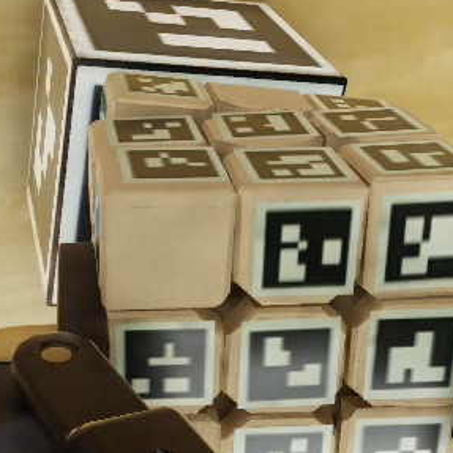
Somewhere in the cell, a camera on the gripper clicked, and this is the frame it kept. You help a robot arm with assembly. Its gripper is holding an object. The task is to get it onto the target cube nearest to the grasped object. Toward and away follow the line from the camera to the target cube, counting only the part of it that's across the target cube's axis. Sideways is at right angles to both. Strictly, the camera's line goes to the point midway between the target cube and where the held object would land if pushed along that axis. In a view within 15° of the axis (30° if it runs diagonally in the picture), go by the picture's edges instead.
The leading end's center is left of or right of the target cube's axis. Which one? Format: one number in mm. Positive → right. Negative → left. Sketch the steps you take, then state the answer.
Leading end at (229, 219), target cube at (191, 198)
Gap along the axis ≈ 8.6 mm
Pushed straight on, it lands at (218, 200)
Its miss has a component of 23.1 px right
Scale that way ≈ 4.79 px/mm
Offset = 23.1 / 4.79 = 4.8 mm
Answer: 4.8

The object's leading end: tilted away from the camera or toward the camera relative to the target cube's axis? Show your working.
If it were straight, the object would be seen about 32° from end-on
It's seen about 24° from end-on
Its back end leans 32 - 24 = 8° toward the camera, so its leading end points away from the camera
Answer: Away

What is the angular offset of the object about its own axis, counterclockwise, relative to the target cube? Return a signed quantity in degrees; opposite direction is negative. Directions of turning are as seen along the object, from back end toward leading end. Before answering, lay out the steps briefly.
Across its leading end, its midline runs from (89, 206) to (366, 232)
Matched to the target cube, that would run from (89, 205) to (366, 233)
So it's rolled about 0°
Answer: 0

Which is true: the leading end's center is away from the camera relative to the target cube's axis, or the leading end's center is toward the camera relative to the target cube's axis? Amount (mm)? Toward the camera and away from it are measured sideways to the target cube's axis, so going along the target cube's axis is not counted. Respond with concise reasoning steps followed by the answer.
Leading end at (229, 219), target cube at (191, 198)
Gap along the axis ≈ 8.6 mm
Pushed straight on, it lands at (218, 200)
Its miss has a component of 14.7 px away from the camera
Scale that way ≈ 4.11 px/mm
Offset = 14.7 / 4.11 = 3.6 mm
Answer: Away, 3.6 mm

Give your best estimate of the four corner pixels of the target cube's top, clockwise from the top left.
(72, 57), (351, 78), (290, 314), (44, 308)

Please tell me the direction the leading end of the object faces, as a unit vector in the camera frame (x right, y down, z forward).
[-0.02, -0.42, 0.91]

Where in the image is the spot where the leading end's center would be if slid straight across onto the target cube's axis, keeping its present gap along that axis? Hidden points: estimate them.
(201, 217)
